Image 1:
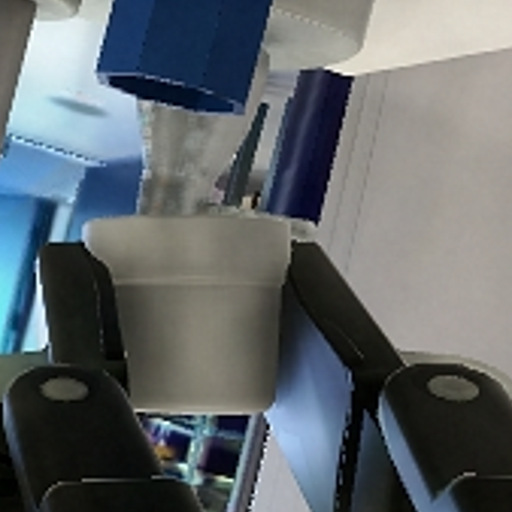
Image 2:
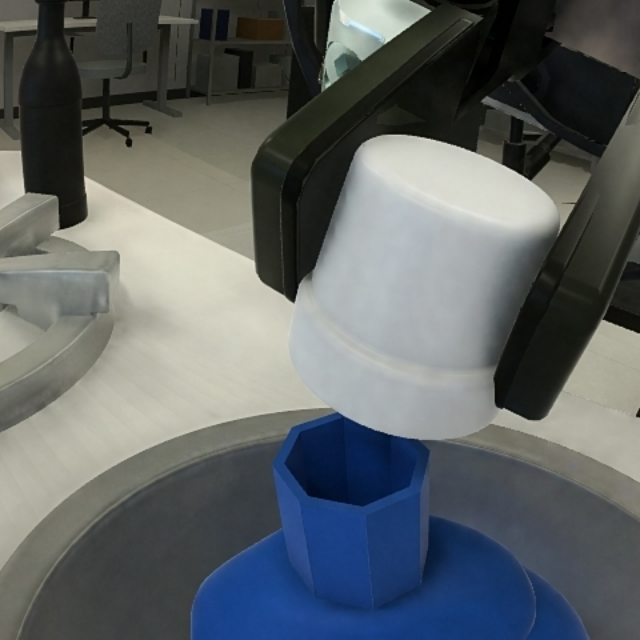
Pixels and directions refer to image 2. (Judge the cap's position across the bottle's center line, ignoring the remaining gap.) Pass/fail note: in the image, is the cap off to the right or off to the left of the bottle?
Off to the right
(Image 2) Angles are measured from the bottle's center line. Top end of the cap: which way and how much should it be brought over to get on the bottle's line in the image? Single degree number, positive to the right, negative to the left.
-12.9°
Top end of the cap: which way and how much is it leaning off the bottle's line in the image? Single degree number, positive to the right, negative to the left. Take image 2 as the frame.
12.9°
